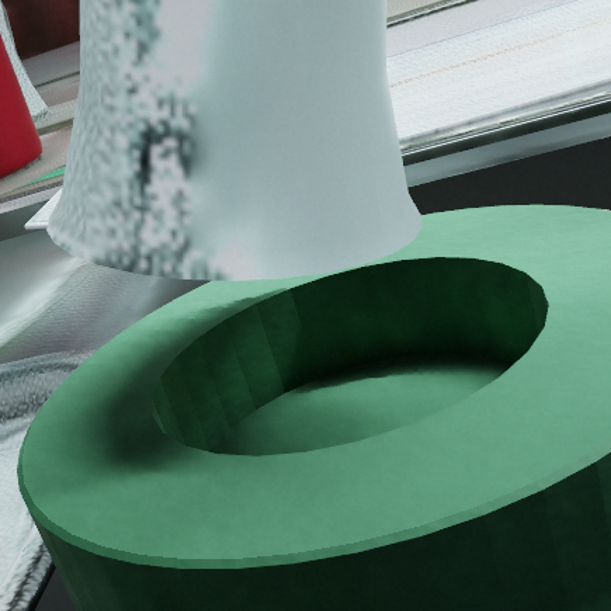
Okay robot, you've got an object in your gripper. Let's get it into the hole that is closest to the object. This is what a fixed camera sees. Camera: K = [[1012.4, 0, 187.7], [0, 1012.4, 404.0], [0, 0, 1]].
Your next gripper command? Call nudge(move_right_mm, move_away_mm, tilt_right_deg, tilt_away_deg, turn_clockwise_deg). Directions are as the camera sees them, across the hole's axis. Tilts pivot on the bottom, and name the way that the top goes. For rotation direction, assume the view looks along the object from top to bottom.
nudge(10.3, -10.9, -18, 2, 0)
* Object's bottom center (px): (233, 216)
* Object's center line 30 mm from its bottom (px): (232, 24)
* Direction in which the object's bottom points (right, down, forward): [0.02, 0.89, 0.46]
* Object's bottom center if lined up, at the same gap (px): (300, 213)
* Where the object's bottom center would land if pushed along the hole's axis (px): (273, 338)
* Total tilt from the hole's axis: 17.6 degrees
